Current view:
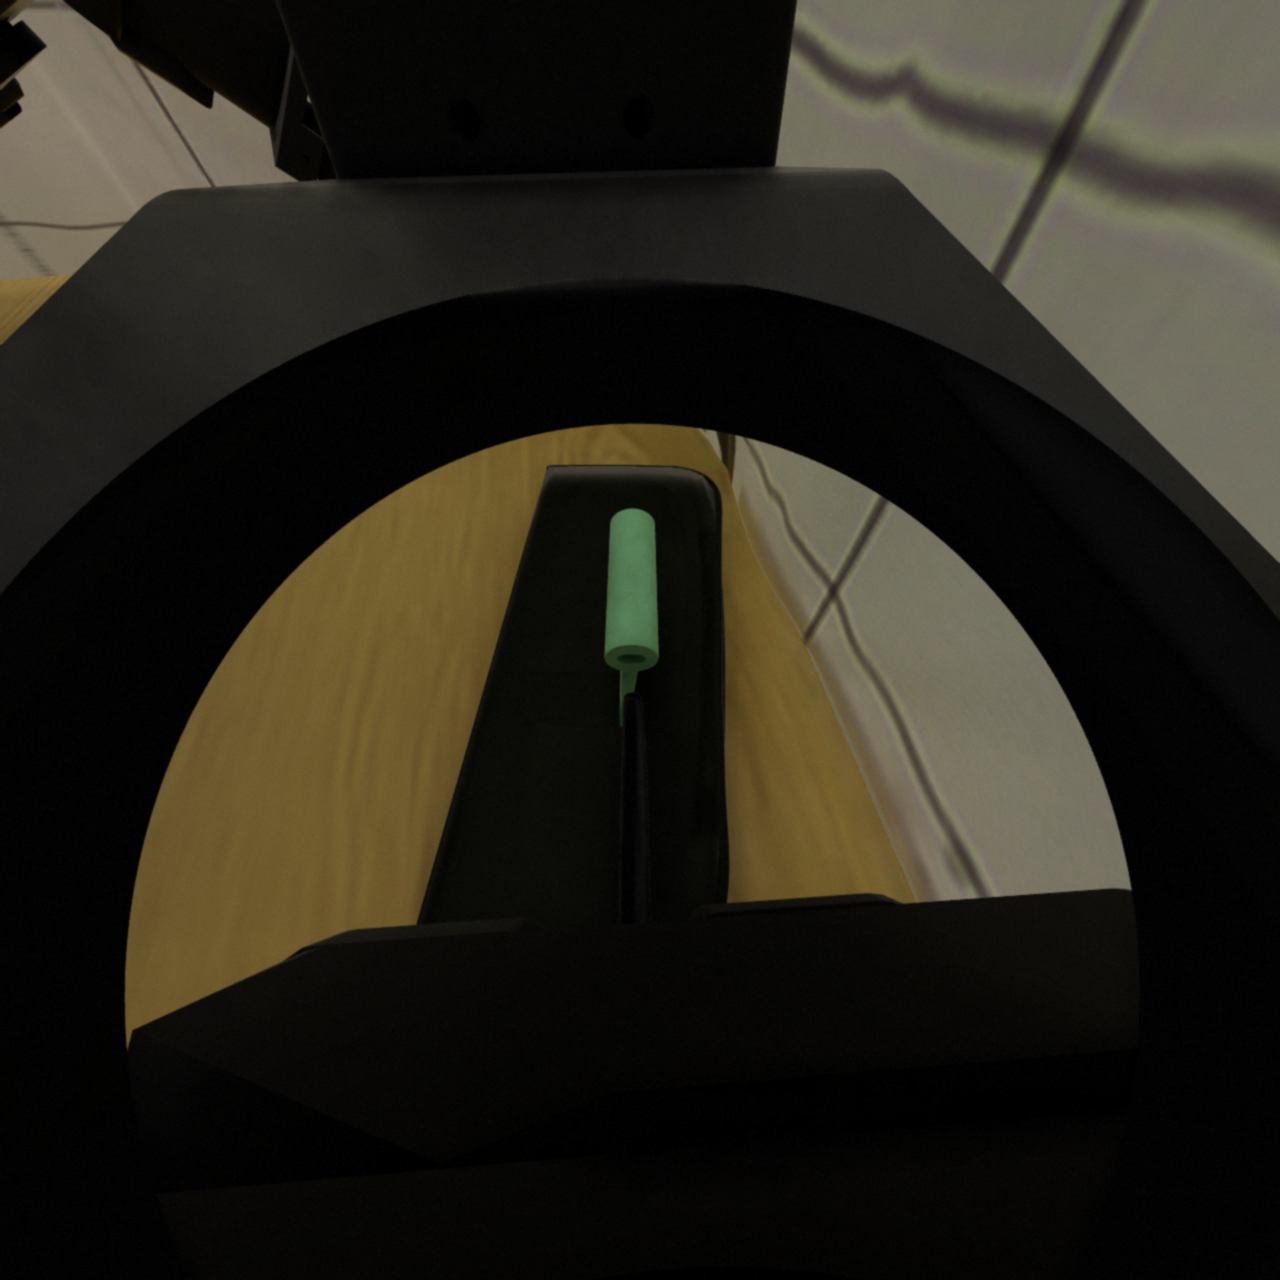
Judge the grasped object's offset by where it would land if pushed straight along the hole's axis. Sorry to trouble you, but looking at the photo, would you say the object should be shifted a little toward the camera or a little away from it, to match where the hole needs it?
toward

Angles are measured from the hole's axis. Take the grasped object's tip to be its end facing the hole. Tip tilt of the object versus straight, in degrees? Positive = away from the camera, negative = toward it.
-15°

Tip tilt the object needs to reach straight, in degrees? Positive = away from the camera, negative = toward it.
+15°
